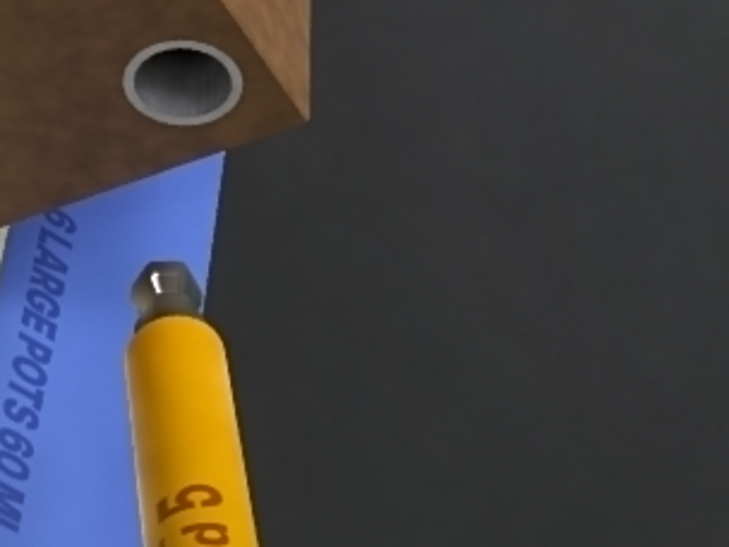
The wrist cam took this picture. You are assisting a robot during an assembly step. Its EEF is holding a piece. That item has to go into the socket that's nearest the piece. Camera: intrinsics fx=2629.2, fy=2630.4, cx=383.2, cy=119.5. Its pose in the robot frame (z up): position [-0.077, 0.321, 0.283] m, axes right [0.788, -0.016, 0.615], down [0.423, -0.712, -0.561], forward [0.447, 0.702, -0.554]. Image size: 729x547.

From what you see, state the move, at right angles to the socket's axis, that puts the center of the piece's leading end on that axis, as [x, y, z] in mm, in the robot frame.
[0.8, 0.0, -0.1]
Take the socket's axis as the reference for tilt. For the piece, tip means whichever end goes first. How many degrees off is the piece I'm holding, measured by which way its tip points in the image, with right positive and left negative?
-5°
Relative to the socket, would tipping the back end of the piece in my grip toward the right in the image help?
No
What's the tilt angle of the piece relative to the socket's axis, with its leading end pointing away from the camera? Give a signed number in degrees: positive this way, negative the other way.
20
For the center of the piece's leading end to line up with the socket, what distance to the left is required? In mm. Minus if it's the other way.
-1
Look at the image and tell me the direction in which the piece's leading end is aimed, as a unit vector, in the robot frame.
[0.10, 0.94, -0.33]
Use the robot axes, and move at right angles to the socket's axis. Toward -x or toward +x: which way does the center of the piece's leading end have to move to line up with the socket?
+x
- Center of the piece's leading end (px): (164, 281)
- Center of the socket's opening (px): (182, 83)
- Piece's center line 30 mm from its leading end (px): (191, 491)
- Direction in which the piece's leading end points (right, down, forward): [-0.14, -0.44, 0.89]
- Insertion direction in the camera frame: [-0.02, -0.71, 0.70]
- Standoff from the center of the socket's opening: 23 mm
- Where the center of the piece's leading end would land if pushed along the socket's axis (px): (175, 79)
